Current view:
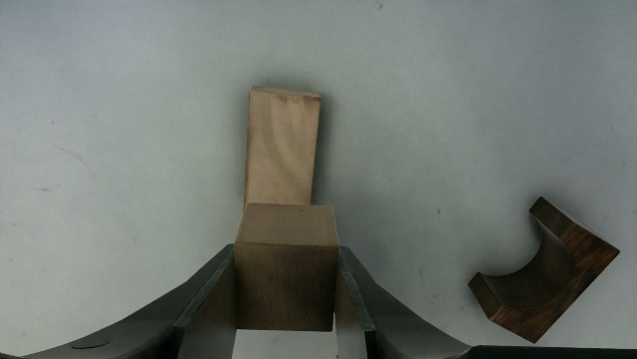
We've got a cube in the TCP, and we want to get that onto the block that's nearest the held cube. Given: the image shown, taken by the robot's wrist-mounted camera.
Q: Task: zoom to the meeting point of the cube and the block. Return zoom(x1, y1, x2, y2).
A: zoom(130, 39, 450, 359)
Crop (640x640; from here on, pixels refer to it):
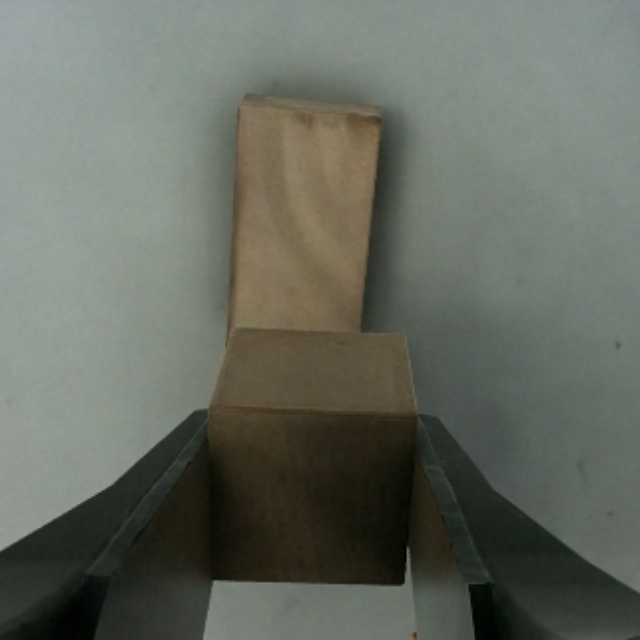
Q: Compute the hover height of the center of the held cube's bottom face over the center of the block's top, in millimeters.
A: 45 mm
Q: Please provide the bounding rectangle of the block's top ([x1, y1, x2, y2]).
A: [218, 103, 383, 485]
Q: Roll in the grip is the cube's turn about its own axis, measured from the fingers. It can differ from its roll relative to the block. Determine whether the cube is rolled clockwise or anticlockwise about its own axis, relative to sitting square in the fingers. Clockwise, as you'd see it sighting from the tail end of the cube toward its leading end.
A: Clockwise
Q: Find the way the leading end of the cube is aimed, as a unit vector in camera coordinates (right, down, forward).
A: [-0.03, -0.34, 0.94]
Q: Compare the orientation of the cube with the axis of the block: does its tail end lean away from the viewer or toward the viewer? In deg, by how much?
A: Toward, 1°
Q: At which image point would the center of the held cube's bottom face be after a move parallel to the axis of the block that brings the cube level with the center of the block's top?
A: (320, 309)
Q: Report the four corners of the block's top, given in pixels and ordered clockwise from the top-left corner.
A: (236, 103), (383, 117), (344, 485), (218, 477)
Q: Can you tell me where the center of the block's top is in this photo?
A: (294, 310)
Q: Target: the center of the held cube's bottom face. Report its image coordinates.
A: (316, 405)
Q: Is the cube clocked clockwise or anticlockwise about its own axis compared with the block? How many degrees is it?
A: Anticlockwise, 2°
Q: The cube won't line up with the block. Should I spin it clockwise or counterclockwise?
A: Spin it 2° clockwise.
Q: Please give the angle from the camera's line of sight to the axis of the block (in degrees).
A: 23°
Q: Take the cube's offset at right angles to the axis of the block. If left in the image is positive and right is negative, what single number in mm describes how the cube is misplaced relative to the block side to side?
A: -6 mm
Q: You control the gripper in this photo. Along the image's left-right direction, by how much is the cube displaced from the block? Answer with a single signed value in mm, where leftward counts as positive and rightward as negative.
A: -6 mm
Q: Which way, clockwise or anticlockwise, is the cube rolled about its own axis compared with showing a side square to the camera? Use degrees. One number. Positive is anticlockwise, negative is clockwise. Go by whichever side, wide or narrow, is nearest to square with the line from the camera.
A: 1
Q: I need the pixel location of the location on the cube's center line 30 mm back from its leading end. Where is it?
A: (310, 501)
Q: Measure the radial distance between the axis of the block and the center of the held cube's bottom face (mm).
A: 6 mm
